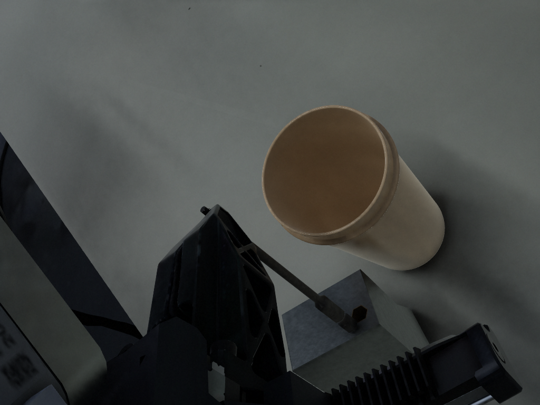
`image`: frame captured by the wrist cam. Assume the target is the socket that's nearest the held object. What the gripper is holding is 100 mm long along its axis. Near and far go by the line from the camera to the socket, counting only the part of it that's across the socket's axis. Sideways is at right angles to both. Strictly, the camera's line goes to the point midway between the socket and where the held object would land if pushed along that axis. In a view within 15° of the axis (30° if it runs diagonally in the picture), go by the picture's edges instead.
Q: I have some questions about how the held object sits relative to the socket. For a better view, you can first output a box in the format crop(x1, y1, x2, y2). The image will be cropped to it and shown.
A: crop(300, 290, 400, 390)
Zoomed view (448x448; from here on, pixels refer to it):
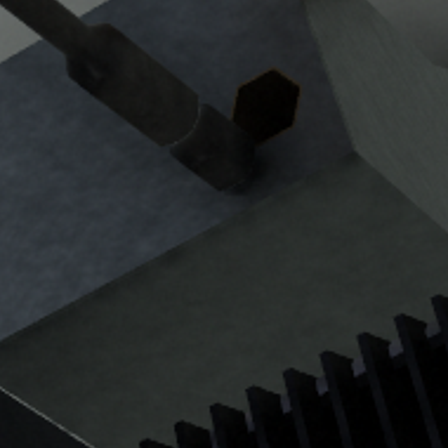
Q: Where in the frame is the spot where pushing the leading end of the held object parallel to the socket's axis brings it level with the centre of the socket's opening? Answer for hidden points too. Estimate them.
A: [235, 165]
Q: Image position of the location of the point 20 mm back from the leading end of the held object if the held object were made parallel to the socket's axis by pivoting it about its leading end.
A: [124, 73]
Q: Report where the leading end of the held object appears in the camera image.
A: [230, 161]
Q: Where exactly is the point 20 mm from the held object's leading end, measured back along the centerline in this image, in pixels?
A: [125, 78]
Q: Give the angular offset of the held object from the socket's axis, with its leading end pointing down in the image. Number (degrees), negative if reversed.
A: -1
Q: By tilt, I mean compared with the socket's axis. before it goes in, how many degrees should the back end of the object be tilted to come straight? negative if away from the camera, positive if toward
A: -2°
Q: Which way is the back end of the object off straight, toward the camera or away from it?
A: Toward the camera, by 2°.
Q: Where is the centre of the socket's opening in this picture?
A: [265, 105]
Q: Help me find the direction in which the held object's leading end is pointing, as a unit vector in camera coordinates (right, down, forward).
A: [0.59, 0.53, 0.60]
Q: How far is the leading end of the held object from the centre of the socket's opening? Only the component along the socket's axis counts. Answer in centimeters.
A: 0.09 cm
